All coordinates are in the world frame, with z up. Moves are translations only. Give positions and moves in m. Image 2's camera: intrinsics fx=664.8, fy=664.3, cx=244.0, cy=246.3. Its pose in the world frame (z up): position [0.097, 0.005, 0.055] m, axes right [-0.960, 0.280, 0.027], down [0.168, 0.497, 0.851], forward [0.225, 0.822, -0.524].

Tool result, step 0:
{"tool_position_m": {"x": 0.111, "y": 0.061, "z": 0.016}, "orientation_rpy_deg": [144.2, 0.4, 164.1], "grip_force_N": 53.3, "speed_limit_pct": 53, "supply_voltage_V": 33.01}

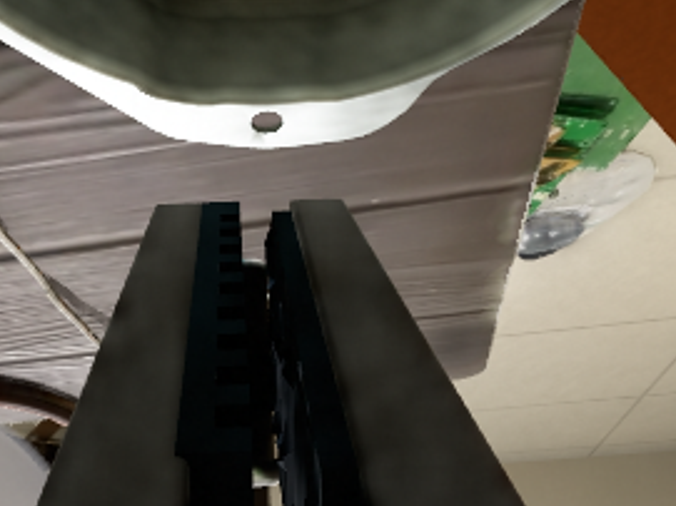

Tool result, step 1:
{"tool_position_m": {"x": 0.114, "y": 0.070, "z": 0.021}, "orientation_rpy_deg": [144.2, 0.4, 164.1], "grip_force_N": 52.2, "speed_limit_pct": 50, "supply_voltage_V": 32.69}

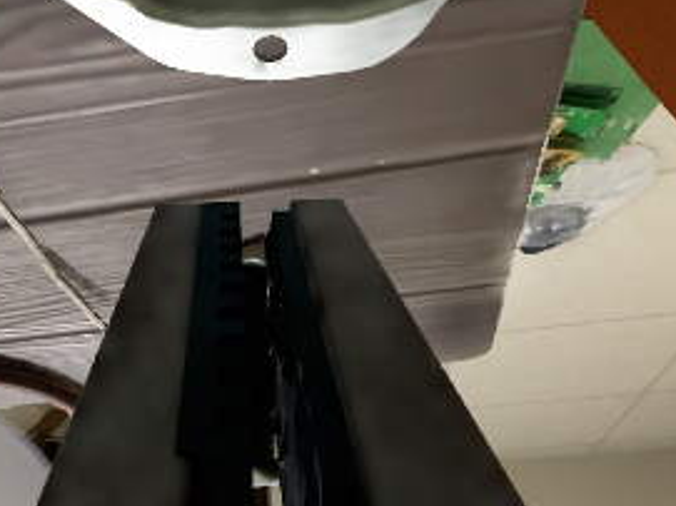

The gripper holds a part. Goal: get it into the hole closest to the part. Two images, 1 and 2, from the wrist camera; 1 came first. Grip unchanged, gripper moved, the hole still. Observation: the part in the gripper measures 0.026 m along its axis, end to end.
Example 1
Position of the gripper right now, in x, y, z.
{"x": 0.114, "y": 0.070, "z": 0.021}

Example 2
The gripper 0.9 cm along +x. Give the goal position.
{"x": 0.123, "y": 0.070, "z": 0.021}

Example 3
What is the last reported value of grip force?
52.2 N
